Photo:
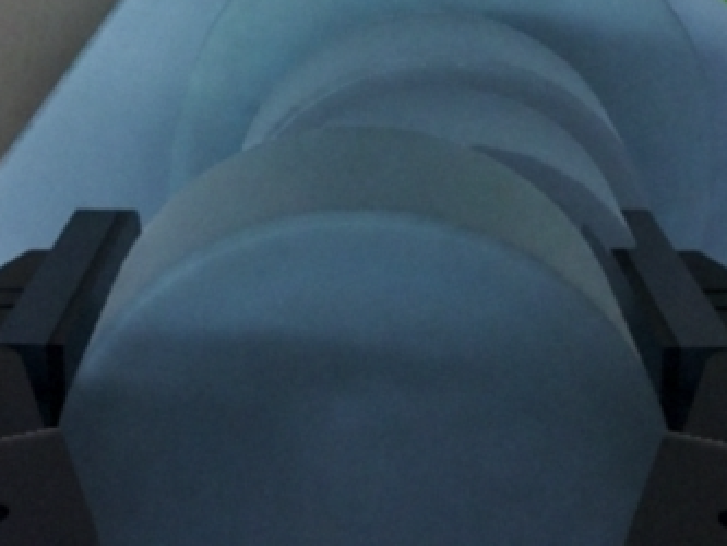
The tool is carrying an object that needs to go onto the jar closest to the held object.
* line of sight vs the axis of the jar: 29.3°
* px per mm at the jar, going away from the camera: 8.4

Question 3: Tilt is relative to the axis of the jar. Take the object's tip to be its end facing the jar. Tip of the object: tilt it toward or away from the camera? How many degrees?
Toward, 2.4°
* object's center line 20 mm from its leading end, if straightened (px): (362, 495)
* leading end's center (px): (360, 375)
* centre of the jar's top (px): (449, 337)
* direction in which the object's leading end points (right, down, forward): [0.04, -0.23, 0.97]
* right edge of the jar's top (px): (660, 323)
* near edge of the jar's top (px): (435, 142)

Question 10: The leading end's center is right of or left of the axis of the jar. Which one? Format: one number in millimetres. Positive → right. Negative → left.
-10

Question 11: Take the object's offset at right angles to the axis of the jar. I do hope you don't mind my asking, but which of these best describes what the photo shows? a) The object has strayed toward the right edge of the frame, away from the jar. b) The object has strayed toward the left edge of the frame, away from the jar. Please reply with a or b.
b
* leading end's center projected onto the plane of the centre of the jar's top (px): (359, 338)
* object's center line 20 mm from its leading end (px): (360, 487)
